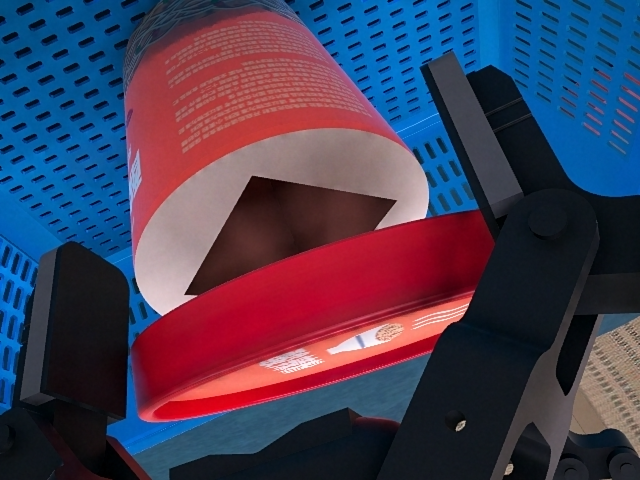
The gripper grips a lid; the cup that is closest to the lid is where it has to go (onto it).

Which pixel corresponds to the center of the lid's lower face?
(348, 300)
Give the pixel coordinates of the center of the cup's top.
(290, 247)
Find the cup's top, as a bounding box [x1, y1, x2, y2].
[134, 127, 429, 334]
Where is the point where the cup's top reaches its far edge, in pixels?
(321, 314)
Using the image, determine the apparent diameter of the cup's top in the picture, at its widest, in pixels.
308
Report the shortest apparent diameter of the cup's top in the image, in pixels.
184
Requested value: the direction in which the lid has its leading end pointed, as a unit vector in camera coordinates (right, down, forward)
[-0.28, -0.91, 0.30]
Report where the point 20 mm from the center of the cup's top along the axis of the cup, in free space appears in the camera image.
(308, 291)
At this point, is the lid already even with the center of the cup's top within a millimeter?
No
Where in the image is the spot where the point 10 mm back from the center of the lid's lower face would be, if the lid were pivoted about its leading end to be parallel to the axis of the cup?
(361, 330)
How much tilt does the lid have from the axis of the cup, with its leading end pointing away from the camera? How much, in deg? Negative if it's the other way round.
-18
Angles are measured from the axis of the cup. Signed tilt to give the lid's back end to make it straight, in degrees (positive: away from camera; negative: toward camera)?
-18°
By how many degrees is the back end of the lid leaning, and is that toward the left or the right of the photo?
6°, toward the left.
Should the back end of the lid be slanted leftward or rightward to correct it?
It should be slanted rightward.
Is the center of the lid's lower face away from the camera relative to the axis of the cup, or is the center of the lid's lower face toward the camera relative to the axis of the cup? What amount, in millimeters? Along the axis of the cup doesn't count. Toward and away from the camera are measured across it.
30.5 mm toward
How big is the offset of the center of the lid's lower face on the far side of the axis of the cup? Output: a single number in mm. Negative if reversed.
-30.5
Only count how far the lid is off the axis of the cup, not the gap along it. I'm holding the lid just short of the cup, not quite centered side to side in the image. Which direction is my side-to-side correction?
Leftward.
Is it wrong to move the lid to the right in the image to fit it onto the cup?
Yes
